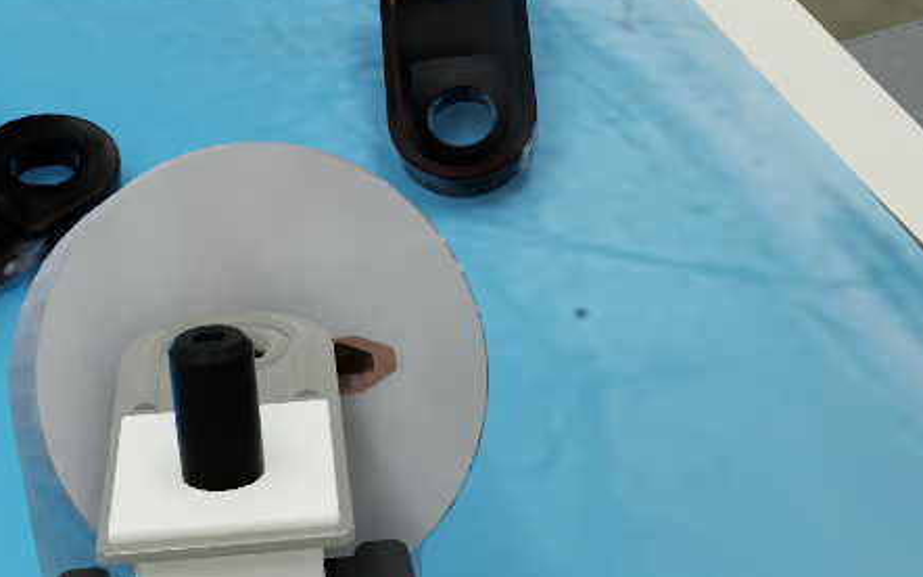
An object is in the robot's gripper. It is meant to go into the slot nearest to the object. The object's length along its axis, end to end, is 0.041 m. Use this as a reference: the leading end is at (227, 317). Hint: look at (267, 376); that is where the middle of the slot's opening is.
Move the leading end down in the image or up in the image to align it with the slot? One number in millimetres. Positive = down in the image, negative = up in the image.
+4.9
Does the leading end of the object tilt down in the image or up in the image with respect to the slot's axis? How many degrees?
Up, 25°
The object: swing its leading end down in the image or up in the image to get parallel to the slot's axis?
Down
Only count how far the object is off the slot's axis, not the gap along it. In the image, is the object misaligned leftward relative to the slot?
Yes
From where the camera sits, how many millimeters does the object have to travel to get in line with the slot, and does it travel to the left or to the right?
3.6 mm, to the right
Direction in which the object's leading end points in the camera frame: [-0.02, -0.41, 0.91]
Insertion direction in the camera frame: [-0.24, 0.02, 0.97]
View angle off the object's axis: 22°
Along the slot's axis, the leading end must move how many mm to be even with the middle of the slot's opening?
Can't tell exactly when looking along the axis: roughly 0 to 8 mm. A look from the side would settle it.
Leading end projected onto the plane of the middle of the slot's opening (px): (226, 317)
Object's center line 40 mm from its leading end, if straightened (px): (361, 280)
